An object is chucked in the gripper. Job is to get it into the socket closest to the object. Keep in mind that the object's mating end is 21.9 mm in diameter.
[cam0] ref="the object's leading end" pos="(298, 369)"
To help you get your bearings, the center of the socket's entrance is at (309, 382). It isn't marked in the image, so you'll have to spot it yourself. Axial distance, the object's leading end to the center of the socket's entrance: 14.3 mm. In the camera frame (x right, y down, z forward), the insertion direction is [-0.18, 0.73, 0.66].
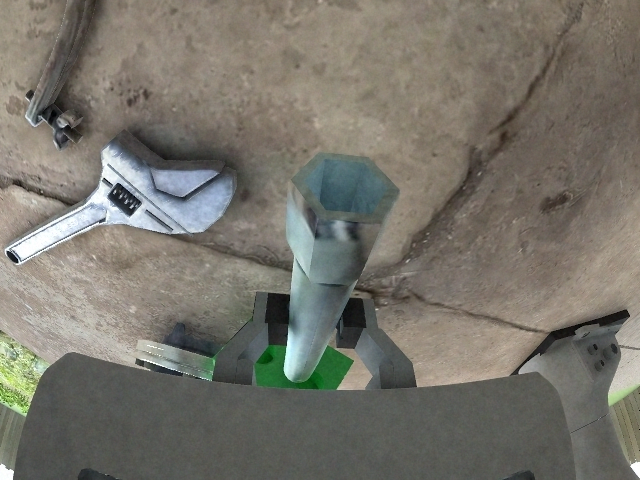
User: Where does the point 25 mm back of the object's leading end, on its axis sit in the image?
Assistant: (300, 361)
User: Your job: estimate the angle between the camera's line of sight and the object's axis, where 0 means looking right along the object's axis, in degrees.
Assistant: 13°
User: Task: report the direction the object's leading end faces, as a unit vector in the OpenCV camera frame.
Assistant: [-0.12, 0.59, 0.80]
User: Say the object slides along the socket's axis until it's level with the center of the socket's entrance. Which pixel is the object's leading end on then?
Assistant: (295, 376)
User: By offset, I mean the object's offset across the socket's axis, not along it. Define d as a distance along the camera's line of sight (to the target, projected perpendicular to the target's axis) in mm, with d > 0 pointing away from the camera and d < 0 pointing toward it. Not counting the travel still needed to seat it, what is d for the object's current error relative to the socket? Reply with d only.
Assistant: 1.4
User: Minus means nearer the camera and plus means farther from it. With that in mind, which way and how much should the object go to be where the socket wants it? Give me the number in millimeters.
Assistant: -1.4 mm
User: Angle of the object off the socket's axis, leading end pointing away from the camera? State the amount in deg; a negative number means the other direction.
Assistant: 11
